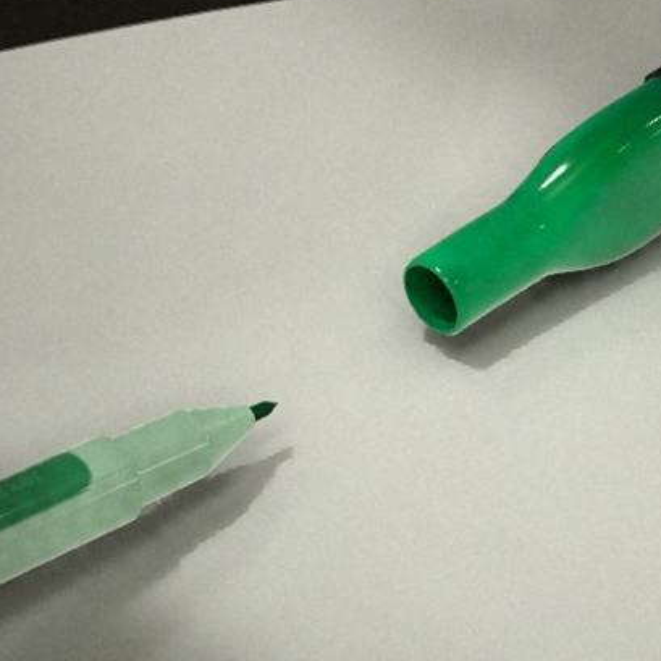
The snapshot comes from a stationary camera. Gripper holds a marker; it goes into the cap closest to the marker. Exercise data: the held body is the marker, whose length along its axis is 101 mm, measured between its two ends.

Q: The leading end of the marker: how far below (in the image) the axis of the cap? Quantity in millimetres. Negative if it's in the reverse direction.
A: 0.4

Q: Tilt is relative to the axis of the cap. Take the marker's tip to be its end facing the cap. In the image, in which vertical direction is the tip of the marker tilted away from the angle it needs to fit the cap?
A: Down

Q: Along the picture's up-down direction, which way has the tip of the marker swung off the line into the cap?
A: Downward

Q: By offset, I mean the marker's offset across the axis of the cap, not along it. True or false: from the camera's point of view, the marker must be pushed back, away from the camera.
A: False

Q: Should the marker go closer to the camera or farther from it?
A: Closer

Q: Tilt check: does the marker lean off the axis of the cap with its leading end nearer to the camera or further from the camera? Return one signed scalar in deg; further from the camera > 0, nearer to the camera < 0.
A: 9
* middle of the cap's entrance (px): x=431, y=298
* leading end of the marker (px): x=278, y=402
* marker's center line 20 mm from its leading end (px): x=147, y=462
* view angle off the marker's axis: 54°
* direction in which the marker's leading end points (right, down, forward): [0.67, -0.31, 0.67]
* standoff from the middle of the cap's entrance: 24.9 mm
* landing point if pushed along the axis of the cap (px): x=431, y=302
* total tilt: 11°
